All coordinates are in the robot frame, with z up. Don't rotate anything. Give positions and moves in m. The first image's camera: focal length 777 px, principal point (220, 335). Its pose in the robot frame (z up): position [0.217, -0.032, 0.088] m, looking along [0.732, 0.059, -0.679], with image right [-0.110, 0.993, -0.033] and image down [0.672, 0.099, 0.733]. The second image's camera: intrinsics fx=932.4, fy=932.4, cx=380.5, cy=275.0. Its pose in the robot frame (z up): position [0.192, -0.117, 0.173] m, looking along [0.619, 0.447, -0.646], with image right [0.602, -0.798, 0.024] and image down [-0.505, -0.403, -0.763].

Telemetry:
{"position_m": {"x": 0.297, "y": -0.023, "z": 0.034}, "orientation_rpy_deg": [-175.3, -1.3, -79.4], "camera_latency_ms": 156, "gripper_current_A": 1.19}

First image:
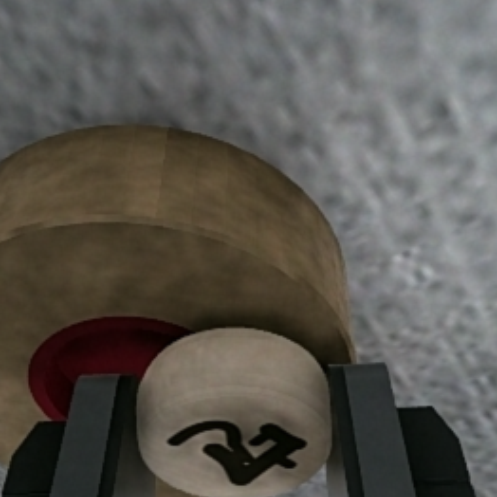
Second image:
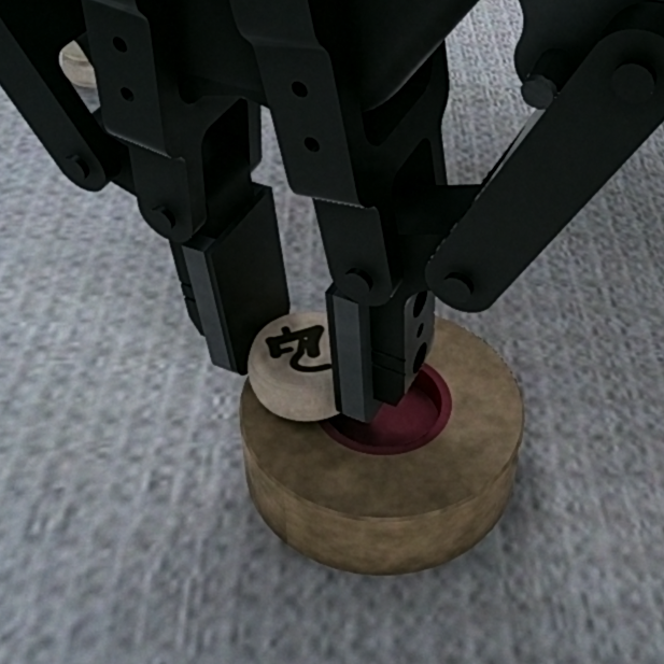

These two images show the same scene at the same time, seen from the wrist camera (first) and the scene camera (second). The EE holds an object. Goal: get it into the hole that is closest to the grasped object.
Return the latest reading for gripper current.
1.19 A
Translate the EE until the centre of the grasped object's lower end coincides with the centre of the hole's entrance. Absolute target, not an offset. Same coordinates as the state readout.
{"x": 0.306, "y": -0.036, "z": 0.030}
